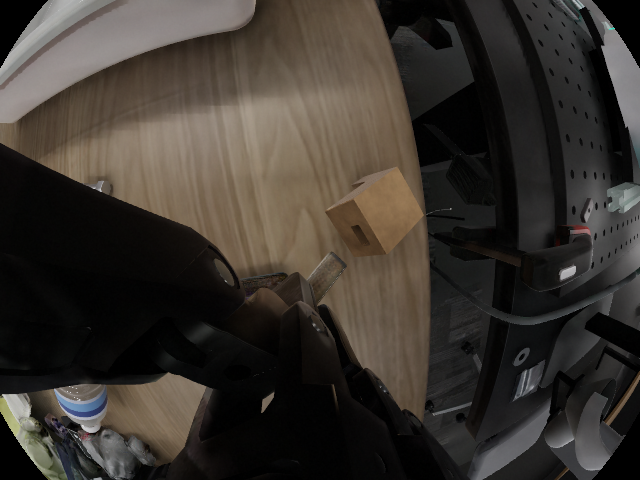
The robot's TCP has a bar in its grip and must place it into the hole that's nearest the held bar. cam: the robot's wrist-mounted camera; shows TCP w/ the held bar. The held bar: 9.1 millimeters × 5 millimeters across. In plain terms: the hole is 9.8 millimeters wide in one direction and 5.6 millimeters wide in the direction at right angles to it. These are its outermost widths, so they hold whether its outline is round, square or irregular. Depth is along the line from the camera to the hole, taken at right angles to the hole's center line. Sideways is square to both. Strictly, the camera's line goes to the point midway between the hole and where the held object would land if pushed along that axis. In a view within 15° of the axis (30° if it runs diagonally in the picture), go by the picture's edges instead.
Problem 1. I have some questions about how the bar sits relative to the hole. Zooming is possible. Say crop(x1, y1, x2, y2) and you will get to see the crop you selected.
crop(280, 210, 390, 320)
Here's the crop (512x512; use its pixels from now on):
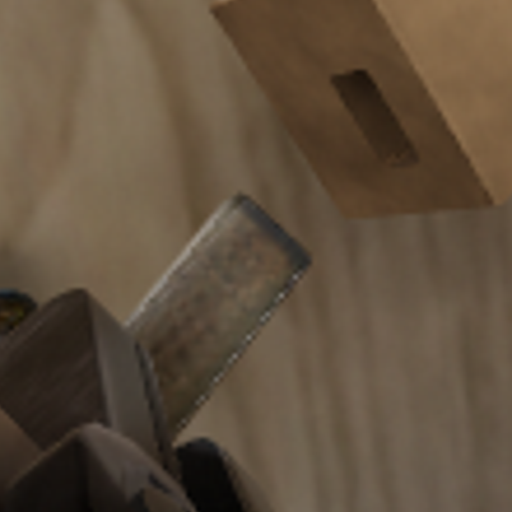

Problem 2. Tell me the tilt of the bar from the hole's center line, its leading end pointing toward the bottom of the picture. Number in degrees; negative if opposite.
-9

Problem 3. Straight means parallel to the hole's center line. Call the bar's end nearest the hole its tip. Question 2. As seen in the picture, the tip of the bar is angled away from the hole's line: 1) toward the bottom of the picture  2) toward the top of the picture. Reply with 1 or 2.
2

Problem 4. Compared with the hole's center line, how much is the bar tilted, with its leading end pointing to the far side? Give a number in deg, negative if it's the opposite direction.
0

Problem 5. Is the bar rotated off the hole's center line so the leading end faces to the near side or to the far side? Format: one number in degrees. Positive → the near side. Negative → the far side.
0

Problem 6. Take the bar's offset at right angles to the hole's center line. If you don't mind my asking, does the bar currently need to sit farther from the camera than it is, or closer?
closer

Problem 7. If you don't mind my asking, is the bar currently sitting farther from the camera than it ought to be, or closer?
farther

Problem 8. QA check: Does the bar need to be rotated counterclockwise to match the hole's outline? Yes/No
No

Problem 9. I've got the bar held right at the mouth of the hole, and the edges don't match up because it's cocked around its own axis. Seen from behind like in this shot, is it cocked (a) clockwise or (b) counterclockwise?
b

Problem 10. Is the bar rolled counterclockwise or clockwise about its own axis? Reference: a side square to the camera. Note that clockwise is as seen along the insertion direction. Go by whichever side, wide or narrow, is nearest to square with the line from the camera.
Clockwise
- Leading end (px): (268, 229)
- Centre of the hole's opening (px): (375, 120)
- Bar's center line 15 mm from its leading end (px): (168, 355)
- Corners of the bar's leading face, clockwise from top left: (221, 201), (242, 187), (318, 258), (294, 269)
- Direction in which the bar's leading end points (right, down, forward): [0.59, -0.67, 0.45]
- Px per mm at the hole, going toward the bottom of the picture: 11.7
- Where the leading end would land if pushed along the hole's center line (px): (340, 165)
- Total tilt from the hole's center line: 9°
